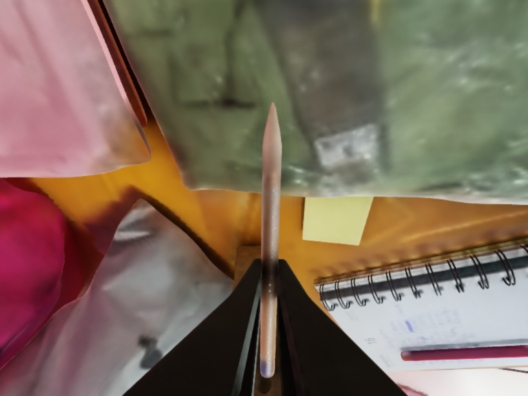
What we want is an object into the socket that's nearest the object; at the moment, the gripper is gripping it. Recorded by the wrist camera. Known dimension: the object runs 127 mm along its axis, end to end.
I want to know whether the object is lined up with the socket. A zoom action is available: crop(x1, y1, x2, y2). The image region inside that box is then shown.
crop(240, 296, 340, 396)
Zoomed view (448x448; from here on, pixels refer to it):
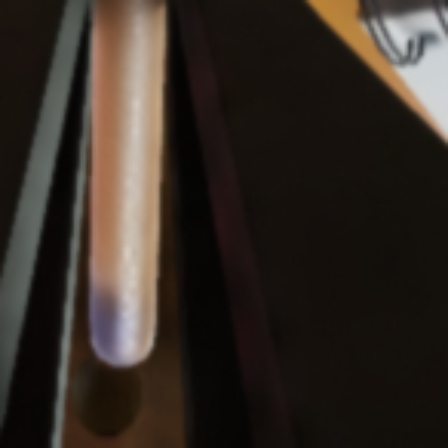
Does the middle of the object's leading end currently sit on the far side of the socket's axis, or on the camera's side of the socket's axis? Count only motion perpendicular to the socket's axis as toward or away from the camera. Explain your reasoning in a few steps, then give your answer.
Leading end at (122, 345), socket at (106, 392)
Gap along the axis ≈ 3.7 mm
Pushed straight in, it lands at (121, 356)
Its miss has a component of 36.7 px away from the camera
Scale that way ≈ 10.57 px/mm
Offset = 36.7 / 10.57 = 3.5 mm
Answer: far side
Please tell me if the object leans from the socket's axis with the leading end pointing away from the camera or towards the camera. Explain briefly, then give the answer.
If it were straight, the object would be seen about 16° from end-on
It's seen about 39° from end-on
Its back end leans 39 - 16 = 23° away from the camera, so its leading end points towards the camera
Answer: towards
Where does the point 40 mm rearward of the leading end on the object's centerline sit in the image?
(128, 45)
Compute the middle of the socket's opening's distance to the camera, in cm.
15.7 cm
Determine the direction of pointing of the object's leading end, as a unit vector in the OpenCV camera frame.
[-0.01, 0.96, 0.29]
